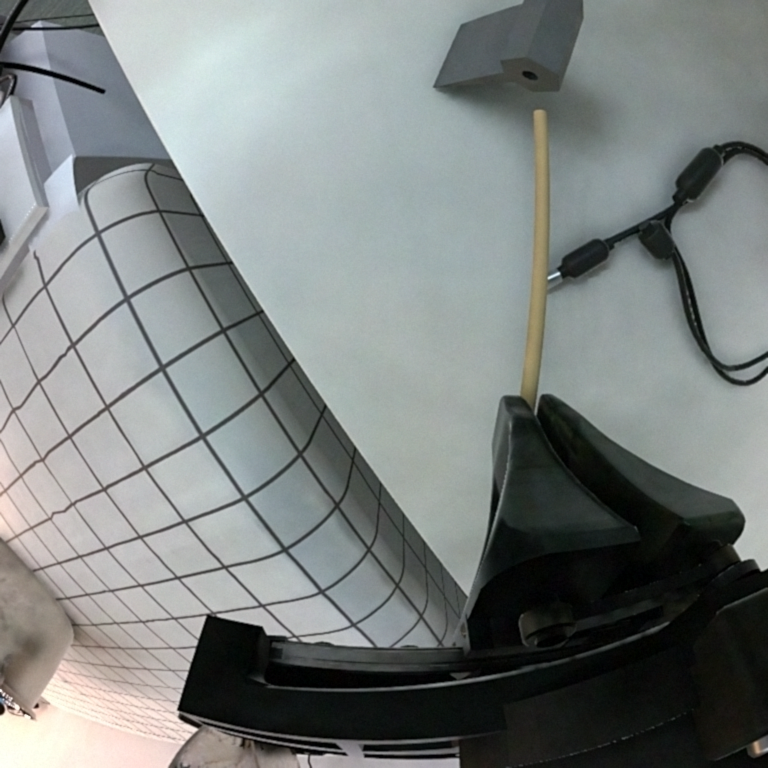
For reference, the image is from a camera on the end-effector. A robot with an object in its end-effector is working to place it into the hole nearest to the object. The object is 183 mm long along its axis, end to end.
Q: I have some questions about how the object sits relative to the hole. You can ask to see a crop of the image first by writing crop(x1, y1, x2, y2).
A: crop(450, 20, 630, 200)
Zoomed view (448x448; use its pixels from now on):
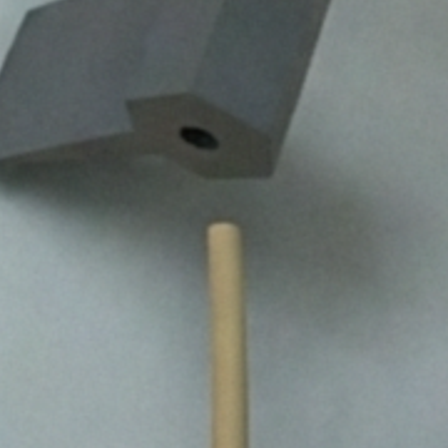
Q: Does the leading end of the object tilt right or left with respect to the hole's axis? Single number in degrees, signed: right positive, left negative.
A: -18.7
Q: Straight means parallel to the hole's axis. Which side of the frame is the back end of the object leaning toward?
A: Right
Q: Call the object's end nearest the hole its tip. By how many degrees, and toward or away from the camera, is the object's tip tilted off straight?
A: 3.5 degrees, away from the camera.
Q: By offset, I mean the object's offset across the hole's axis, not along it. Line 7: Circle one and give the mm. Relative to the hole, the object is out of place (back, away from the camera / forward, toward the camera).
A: Back, away from the camera, 5.7 mm
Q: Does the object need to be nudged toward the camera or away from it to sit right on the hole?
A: Toward it
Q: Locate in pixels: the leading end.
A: [224, 231]
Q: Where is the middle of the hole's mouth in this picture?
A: [199, 138]
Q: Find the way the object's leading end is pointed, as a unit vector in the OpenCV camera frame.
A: [0.05, -0.97, -0.23]
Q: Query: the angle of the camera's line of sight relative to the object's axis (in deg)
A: 61.8°
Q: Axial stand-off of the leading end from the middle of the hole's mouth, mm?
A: 9.2 mm
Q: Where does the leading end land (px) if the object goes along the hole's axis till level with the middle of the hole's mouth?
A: [243, 178]
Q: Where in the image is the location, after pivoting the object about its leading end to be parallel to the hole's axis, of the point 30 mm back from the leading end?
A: [151, 424]
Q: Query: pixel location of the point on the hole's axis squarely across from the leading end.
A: [178, 192]
